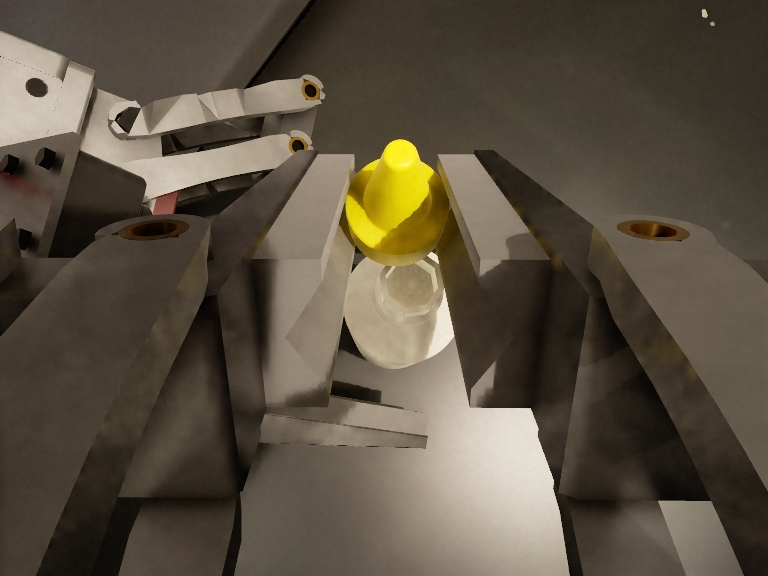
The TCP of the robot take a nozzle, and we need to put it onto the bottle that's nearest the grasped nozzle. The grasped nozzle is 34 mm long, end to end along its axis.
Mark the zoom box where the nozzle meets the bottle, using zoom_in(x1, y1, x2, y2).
zoom_in(280, 120, 520, 360)
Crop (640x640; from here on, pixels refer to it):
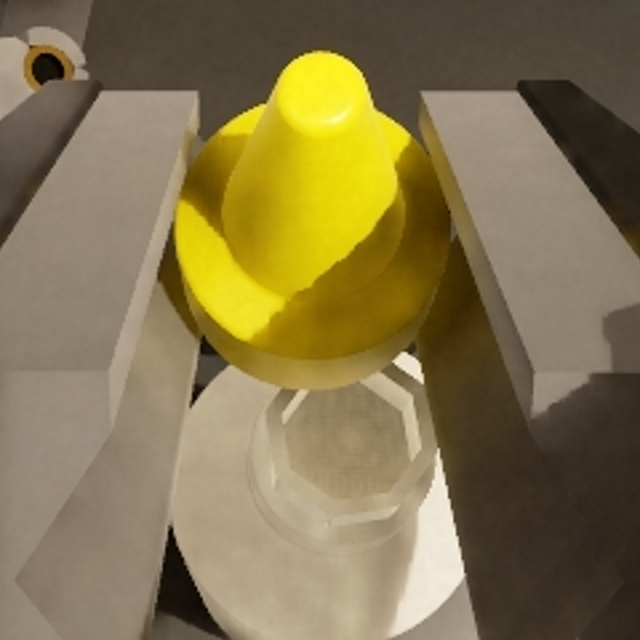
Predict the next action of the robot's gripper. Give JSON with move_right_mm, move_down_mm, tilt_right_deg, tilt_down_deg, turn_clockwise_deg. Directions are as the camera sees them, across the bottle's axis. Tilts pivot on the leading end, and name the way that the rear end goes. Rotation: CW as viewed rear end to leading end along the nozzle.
{"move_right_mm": 4.2, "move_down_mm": 10.4, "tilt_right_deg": 1, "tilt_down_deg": 2, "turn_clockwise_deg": 0}
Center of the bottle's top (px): [351, 430]
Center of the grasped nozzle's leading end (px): [309, 270]
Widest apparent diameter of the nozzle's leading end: 253 px
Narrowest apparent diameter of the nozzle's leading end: 241 px
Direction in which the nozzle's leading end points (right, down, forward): [0.00, 0.19, 0.98]
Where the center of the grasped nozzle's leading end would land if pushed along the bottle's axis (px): [302, 314]
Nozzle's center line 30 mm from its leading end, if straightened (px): [331, 133]
